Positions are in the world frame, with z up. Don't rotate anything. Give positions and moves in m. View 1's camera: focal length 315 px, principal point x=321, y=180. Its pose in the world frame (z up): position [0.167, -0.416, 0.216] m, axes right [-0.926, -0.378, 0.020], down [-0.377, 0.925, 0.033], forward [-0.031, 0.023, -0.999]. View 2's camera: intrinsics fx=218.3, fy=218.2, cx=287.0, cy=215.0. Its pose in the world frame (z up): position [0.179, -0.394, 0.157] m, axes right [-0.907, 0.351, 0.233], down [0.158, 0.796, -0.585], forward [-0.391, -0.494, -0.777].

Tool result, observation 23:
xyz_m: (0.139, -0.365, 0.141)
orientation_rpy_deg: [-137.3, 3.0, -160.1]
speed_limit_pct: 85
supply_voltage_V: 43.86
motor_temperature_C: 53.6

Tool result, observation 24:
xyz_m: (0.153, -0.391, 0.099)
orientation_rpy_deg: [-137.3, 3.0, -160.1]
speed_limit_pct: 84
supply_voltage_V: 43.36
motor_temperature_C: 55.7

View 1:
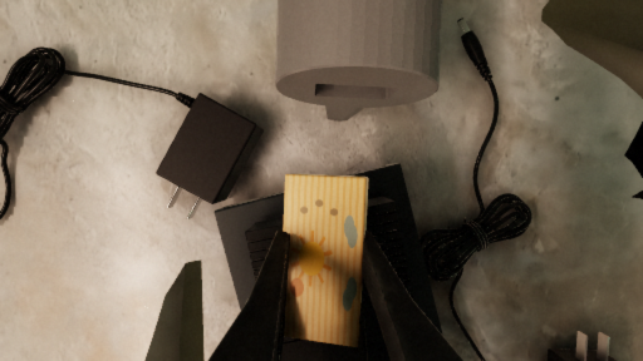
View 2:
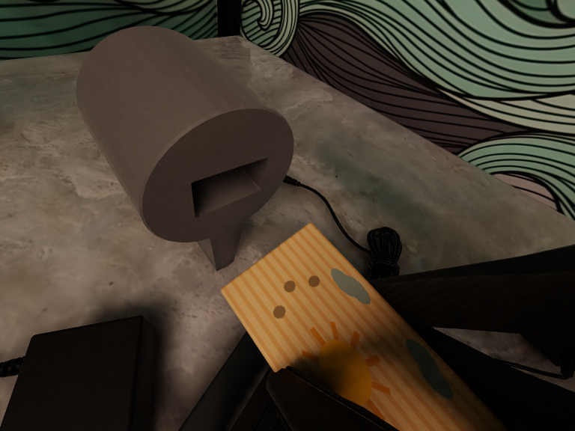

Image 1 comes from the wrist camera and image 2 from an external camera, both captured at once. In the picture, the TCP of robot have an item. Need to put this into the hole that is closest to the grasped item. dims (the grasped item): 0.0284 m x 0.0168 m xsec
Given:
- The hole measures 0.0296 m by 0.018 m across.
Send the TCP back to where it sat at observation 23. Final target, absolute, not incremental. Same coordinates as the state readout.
(0.139, -0.365, 0.141)
